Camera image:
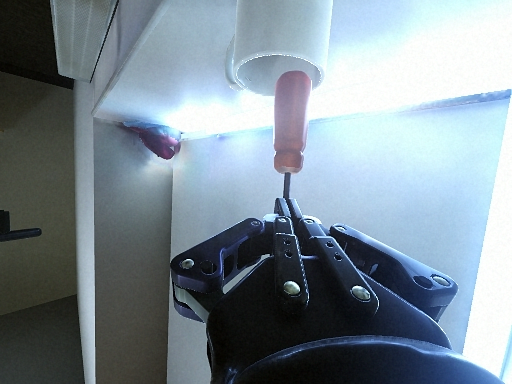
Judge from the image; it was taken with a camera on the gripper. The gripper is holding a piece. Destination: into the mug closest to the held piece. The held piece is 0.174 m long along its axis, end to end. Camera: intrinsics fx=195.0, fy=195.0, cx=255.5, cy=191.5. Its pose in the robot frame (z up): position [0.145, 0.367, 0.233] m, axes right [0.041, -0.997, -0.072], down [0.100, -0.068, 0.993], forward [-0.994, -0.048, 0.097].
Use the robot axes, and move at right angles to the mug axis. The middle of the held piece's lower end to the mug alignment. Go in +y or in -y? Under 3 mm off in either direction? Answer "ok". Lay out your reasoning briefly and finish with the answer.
Move right ≈ -15.2 mm, along [0.15, -0.99, 0.00]
Move away from the camera ≈ 16.7 mm, along [-0.99, -0.15, 0.00]
y: -15.2 × -0.99 + 16.7 × -0.15 = 12.5 mm
Answer: +y

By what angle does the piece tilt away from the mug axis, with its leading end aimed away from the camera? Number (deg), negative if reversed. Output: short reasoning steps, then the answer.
If it were straight, the piece would be seen about 66° from end-on
It's seen about 55° from end-on
Its tail end leans 66 - 55 = 11° towards the camera, so its leading end points away from the camera
Answer: 11

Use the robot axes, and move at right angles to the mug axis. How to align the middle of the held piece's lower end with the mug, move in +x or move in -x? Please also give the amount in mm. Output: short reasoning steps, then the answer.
Move right ≈ -15.2 mm, along [0.15, -0.99, 0.00]
Move away from the camera ≈ 16.7 mm, along [-0.99, -0.15, 0.00]
x: -15.2 × 0.15 + 16.7 × -0.99 = -18.8 mm
Answer: -x, 18.8 mm

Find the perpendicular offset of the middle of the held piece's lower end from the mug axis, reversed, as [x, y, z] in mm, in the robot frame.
[-18.8, 12.5, 0.0]

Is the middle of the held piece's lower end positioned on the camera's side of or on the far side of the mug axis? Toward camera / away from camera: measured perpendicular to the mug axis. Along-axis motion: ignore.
Camera's side

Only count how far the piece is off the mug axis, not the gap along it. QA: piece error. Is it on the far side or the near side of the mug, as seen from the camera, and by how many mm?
Near side, 16.7 mm

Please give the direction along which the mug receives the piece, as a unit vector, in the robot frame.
[0.00, 0.00, -1.00]

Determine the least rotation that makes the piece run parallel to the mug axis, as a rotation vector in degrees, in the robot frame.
[1, -11, 0]
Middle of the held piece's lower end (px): (293, 80)
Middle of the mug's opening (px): (277, 80)
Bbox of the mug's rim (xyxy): [236, 55, 320, 96]
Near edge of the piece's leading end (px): (295, 68)
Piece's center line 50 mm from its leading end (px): (290, 133)
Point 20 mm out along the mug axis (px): (276, 100)
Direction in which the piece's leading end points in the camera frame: [0.07, -0.99, 0.09]
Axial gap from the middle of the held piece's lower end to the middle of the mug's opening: 7.8 mm
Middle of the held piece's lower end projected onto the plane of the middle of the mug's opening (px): (294, 72)
